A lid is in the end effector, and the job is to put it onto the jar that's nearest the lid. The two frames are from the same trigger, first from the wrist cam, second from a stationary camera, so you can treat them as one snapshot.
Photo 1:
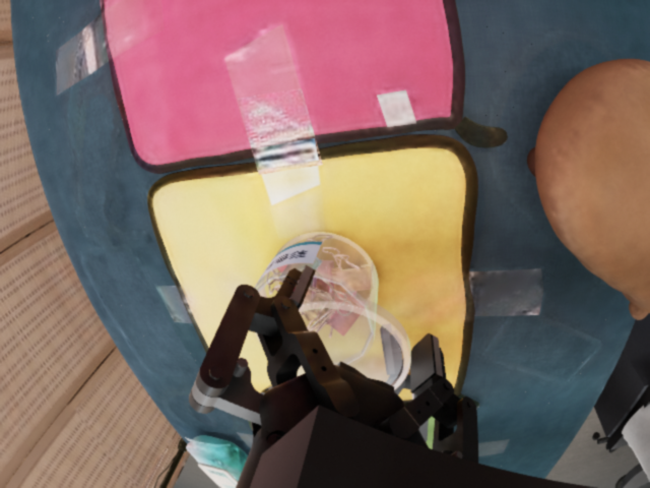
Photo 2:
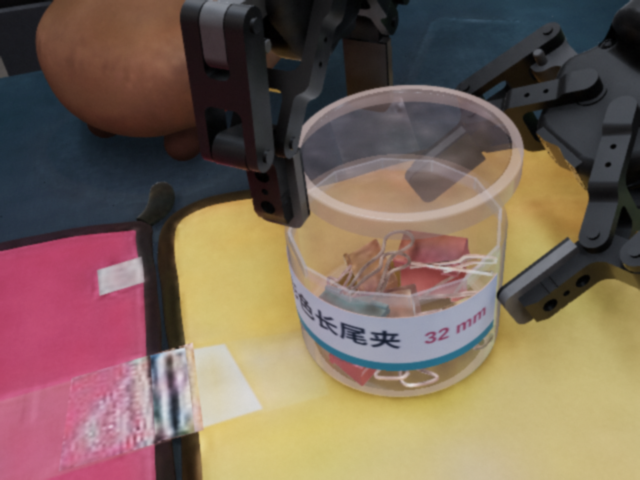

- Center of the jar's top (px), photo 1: [308, 327]
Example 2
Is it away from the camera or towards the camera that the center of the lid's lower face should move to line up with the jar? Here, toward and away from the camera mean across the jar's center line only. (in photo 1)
Towards
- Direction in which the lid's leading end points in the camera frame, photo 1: [0.18, -0.44, 0.88]
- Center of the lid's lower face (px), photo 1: [337, 351]
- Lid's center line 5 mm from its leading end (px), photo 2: [404, 153]
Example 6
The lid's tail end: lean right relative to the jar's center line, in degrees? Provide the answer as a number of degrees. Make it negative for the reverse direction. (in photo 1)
0
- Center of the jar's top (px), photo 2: [394, 220]
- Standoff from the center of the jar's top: 13 mm
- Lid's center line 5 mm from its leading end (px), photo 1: [336, 356]
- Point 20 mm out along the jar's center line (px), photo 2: [392, 183]
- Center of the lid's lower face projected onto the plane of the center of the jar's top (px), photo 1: [340, 339]
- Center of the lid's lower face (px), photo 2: [405, 163]
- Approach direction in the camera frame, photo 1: [0.18, -0.44, 0.88]
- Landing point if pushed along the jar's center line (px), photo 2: [405, 186]
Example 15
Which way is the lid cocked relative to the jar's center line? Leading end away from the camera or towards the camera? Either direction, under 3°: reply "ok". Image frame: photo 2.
ok
